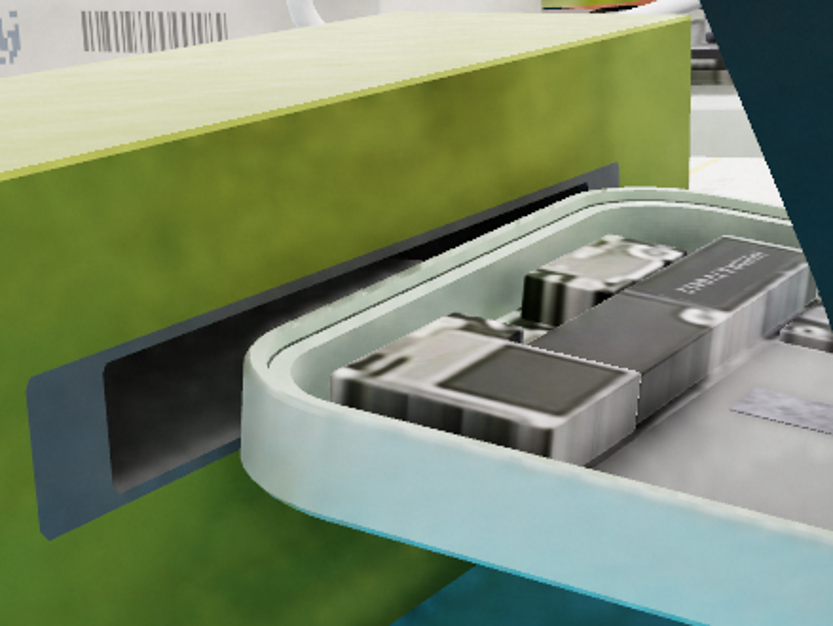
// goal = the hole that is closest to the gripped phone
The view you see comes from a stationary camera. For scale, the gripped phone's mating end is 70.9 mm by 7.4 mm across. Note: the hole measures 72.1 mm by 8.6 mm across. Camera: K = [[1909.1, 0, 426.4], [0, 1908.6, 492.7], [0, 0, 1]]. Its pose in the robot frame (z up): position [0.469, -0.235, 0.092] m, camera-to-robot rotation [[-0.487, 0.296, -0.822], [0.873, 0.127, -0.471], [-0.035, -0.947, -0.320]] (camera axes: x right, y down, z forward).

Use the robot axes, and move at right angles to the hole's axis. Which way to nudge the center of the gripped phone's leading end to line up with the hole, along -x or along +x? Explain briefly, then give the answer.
Move toward the bottom of the picture ≈ 1.2 mm, along [0.26, 0.00, -0.97]
Move to the far side ≈ -2.0 mm, along [-0.97, 0.00, -0.26]
x: 1.2 × 0.26 + -2.0 × -0.97 = 2.3 mm
Answer: +x

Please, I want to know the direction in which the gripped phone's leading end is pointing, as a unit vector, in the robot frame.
[0.01, -0.99, 0.13]

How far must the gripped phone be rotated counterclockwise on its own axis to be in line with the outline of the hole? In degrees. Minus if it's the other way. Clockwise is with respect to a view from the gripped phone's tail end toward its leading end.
-1

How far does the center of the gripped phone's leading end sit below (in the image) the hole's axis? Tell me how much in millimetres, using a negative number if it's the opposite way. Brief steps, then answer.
Leading end at (435, 296), hole at (396, 309)
Gap along the axis ≈ 2.2 mm
Pushed straight in, it lands at (410, 294)
Its miss has a component of 15.6 px toward the top of the picture
Scale that way ≈ 12.79 px/mm
Offset = 15.6 / 12.79 = 1.2 mm
Answer: -1.2

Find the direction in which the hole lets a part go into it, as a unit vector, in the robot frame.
[0.00, -1.00, 0.00]

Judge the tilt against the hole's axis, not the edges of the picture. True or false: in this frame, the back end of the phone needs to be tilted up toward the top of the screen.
True

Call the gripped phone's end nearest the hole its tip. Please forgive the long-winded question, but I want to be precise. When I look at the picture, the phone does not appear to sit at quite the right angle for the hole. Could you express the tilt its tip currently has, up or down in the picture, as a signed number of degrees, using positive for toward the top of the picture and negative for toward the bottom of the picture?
+7°

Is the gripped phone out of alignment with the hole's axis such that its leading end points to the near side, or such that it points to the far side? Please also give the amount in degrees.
Near side, 2°

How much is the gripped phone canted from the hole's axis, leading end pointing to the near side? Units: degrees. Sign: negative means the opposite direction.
2

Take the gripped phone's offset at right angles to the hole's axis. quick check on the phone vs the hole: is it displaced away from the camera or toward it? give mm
away from the camera, 2.0 mm

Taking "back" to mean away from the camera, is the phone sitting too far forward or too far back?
too far back

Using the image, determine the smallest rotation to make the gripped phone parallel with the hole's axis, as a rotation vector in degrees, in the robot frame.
[7, 0, -1]
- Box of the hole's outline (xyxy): [101, 181, 588, 496]
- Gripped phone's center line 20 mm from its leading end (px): (672, 350)
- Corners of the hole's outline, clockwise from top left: (101, 364), (588, 181), (588, 272), (113, 496)
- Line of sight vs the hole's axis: 60°
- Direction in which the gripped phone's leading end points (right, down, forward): [-0.88, -0.24, 0.42]
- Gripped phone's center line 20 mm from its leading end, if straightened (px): (673, 318)
